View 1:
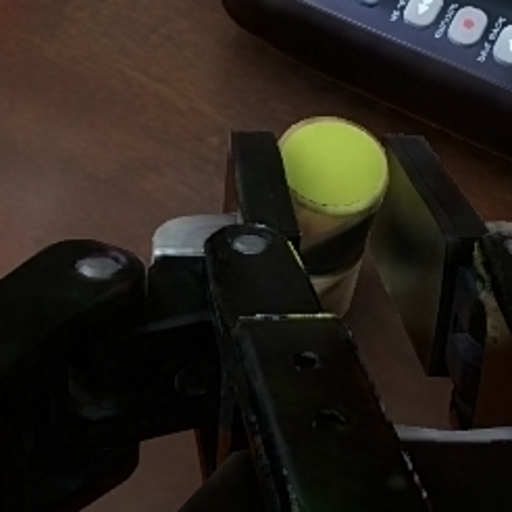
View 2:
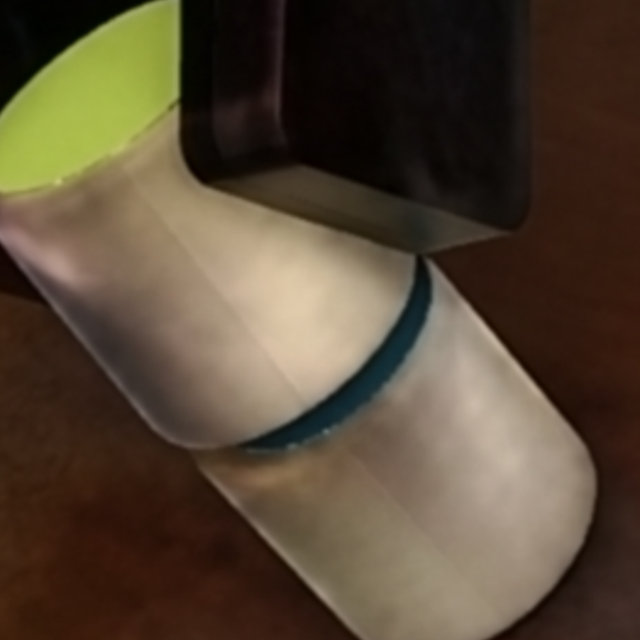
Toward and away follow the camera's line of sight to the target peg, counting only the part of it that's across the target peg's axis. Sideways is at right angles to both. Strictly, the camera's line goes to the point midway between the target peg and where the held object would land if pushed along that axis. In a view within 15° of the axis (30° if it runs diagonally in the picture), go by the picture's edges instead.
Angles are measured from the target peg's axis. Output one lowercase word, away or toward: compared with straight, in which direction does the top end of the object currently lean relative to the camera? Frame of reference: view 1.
toward

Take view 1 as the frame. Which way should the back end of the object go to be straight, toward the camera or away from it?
Away from the camera, by 5°.

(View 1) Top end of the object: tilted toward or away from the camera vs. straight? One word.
toward

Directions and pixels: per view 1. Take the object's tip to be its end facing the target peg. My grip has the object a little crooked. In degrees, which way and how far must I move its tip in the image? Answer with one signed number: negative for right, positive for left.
-3°

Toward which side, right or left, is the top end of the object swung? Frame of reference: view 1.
right

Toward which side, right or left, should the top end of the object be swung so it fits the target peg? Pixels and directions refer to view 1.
left
